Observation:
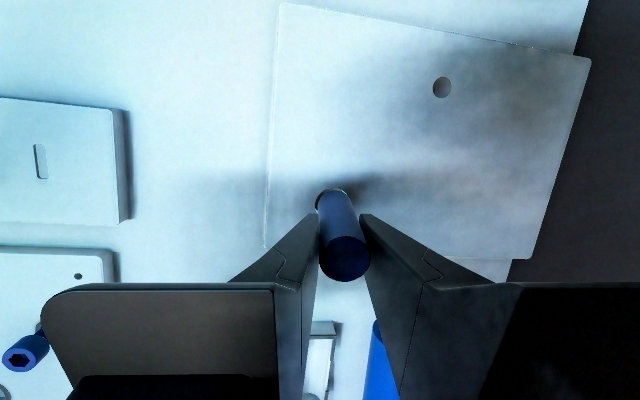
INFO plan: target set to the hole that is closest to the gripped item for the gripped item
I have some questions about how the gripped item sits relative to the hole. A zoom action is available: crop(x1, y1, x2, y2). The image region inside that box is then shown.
crop(290, 180, 400, 290)
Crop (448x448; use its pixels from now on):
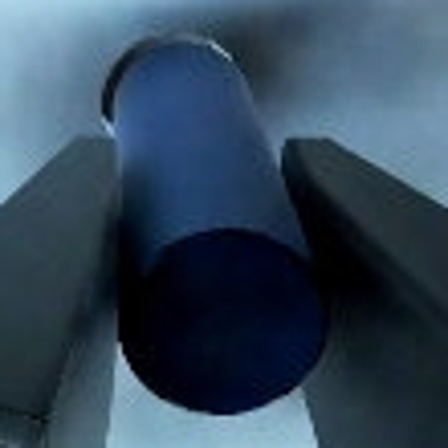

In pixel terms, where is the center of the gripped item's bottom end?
[181, 107]

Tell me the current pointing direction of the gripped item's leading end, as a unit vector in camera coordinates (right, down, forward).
[-0.02, -0.31, 0.95]

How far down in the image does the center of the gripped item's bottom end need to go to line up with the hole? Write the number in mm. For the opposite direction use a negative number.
+0.4

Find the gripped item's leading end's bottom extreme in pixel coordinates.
[180, 171]

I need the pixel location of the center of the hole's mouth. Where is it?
[173, 103]

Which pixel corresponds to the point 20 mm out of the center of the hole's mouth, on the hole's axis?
[212, 157]

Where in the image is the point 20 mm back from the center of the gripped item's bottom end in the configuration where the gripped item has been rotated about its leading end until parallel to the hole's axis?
[223, 163]

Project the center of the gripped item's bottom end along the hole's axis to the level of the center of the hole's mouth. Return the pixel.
[176, 100]

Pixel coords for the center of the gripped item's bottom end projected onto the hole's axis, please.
[179, 110]

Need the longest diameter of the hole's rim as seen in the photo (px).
144

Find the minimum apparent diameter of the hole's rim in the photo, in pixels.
135

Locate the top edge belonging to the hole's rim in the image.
[174, 32]

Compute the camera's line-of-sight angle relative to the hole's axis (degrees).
20

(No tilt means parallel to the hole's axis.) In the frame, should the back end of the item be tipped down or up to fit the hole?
up

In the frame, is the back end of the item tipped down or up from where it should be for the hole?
down
